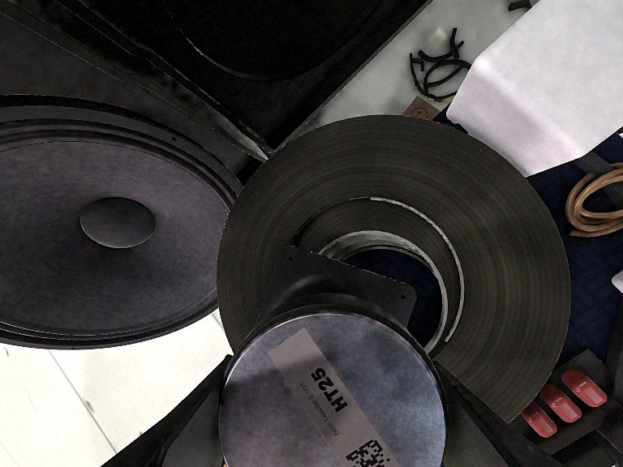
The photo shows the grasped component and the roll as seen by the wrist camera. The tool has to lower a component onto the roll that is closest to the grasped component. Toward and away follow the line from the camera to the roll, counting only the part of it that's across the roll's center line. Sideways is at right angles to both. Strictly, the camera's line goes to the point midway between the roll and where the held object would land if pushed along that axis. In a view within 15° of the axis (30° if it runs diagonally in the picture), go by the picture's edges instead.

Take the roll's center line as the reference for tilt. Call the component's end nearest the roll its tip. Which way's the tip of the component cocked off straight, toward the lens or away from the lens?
Away

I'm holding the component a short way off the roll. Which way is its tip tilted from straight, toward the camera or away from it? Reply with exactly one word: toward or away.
away

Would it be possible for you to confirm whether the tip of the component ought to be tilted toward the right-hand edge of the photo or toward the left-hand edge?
It ought to be tilted toward the right-hand edge.

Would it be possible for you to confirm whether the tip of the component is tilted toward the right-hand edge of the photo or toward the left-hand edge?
It is tilted toward the left-hand edge.

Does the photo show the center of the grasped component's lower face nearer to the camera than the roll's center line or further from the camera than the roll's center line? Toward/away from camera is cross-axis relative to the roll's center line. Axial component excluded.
further

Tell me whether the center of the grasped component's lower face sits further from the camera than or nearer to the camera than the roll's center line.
further
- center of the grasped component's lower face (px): [327, 331]
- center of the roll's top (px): [365, 286]
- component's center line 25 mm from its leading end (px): [328, 347]
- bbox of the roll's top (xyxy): [215, 114, 571, 459]
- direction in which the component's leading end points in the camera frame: [0.05, -0.01, 1.00]
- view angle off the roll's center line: 12 deg

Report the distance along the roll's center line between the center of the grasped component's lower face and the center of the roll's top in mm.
Unclear from nearly end-on: about 10 to 30 mm. A look from the side would settle it.
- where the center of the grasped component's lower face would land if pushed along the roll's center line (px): [331, 323]
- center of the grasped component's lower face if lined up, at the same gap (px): [364, 291]
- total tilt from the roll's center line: 12 deg
